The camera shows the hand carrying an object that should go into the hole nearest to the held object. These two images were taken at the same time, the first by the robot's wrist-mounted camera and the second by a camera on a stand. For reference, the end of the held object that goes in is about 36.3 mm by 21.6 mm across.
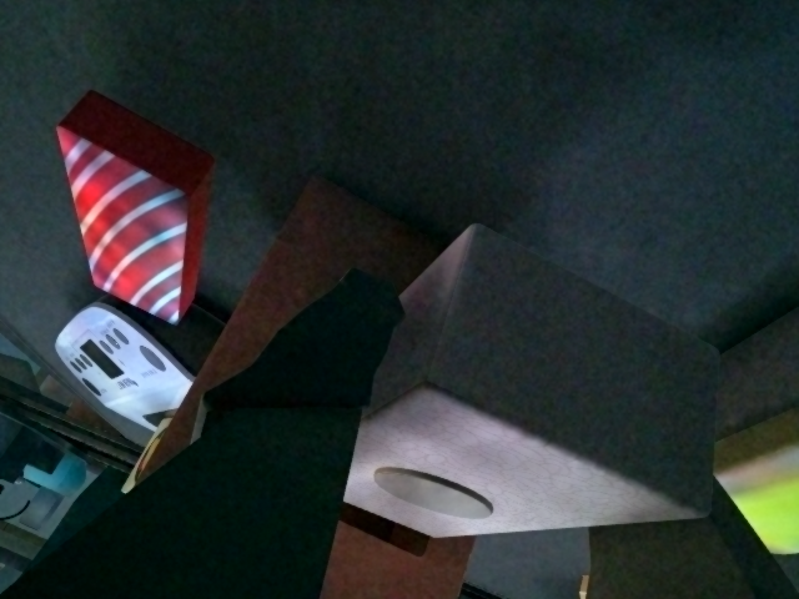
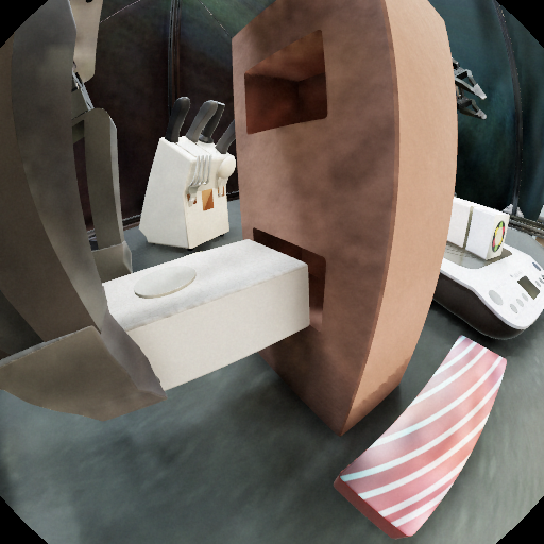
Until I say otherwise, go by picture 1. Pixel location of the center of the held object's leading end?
(374, 457)
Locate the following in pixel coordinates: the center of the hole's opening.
(361, 461)
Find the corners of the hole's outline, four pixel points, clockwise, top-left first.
(301, 366), (460, 446), (422, 558), (247, 477)
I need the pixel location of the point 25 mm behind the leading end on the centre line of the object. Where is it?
(422, 437)
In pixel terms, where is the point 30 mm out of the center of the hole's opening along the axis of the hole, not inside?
(413, 441)
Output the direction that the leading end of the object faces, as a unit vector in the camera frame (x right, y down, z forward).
[-0.37, 0.36, 0.86]
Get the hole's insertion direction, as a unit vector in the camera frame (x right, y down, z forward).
[-0.35, 0.34, 0.87]
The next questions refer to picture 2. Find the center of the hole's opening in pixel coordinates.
(283, 274)
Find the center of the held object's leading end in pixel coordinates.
(276, 277)
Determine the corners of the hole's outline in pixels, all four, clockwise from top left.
(252, 227), (326, 258), (320, 333), (256, 284)
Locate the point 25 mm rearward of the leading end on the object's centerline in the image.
(209, 301)
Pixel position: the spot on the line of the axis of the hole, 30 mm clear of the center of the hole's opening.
(199, 302)
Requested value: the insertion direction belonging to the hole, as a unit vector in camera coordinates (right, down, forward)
[0.84, -0.27, 0.47]
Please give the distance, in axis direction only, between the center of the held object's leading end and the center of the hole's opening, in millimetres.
1.3
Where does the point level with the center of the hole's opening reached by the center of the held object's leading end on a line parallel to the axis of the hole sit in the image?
(279, 276)
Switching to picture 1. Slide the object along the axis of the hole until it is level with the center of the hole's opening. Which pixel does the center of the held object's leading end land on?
(373, 458)
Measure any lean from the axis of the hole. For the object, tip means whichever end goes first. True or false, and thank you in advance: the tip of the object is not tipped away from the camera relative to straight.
True
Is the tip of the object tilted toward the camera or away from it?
toward
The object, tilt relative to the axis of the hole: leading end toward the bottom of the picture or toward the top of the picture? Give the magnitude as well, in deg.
1° down
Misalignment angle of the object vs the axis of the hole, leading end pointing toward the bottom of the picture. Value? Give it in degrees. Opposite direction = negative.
1
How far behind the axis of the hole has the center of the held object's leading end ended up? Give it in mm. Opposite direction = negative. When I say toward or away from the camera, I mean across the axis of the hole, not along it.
2.7
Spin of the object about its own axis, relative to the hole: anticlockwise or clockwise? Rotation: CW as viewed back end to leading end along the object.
anticlockwise
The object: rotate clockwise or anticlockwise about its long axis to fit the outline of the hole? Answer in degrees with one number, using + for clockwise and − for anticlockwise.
3
